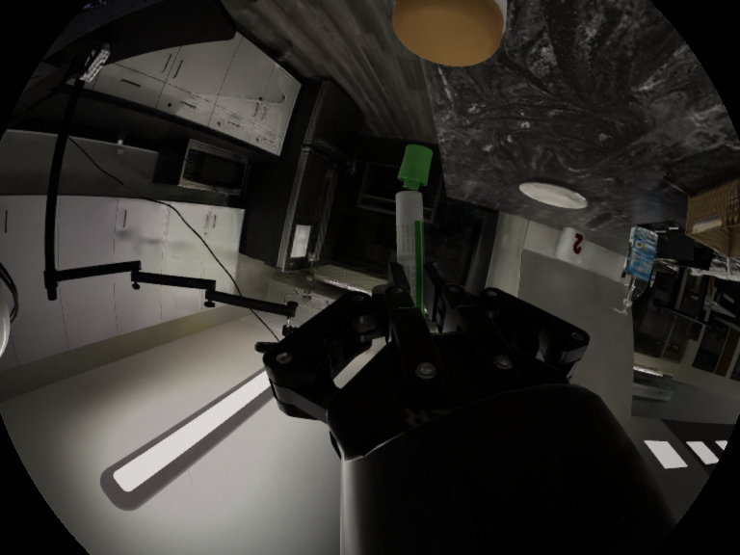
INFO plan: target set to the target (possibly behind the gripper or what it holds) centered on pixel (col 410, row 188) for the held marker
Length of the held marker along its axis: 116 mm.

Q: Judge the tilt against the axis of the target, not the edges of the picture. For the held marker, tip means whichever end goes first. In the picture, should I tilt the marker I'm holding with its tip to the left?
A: No

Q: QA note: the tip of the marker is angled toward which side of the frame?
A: Left

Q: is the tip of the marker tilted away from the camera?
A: yes
